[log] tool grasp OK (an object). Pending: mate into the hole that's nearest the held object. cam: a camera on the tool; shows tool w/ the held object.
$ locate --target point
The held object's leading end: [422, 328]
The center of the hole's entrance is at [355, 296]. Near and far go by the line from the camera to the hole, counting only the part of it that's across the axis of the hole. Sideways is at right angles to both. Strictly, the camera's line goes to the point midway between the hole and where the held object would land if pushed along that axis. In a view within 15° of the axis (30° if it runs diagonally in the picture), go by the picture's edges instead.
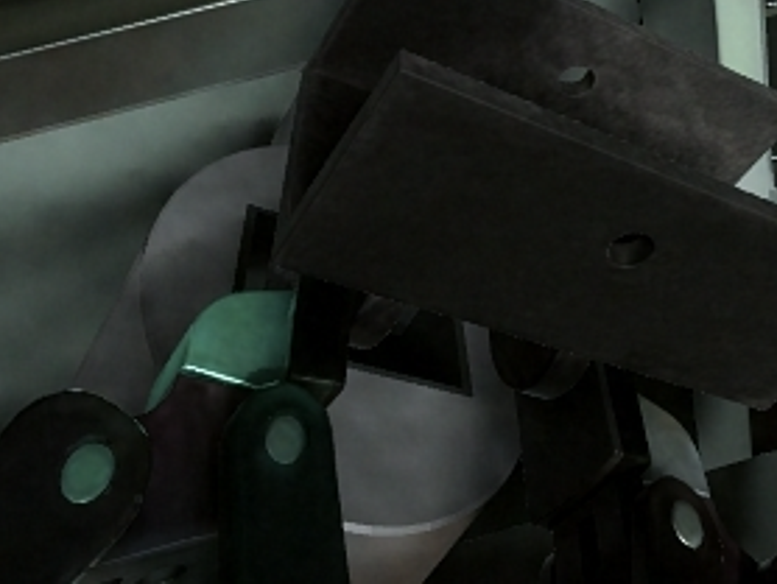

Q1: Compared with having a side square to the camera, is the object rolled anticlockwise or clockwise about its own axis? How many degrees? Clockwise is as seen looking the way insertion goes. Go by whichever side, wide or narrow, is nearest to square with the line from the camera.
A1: 35.5° anticlockwise
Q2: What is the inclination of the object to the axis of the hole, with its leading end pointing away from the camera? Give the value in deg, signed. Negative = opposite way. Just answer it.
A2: 3.2
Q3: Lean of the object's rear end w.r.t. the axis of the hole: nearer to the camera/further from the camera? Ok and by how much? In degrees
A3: 3.2° nearer
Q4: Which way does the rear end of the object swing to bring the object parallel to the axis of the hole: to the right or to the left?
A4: Left
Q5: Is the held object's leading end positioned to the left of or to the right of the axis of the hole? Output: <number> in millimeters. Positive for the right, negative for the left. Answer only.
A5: 12.3
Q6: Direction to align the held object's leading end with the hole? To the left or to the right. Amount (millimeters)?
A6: 12.3 mm left
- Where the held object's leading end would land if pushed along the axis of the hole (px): [367, 406]
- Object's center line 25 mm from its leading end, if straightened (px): [501, 215]
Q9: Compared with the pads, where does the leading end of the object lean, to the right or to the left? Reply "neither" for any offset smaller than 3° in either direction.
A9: neither
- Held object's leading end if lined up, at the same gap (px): [402, 224]
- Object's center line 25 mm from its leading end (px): [504, 225]
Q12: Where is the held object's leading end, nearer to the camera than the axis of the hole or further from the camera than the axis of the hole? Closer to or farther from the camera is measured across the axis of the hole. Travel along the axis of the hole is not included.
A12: Nearer
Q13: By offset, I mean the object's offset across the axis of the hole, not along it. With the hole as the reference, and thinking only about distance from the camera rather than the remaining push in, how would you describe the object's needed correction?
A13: Further from the camera
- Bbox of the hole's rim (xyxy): [237, 210, 463, 389]
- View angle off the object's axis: 45.1°
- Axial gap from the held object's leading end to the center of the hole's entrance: 19.1 mm
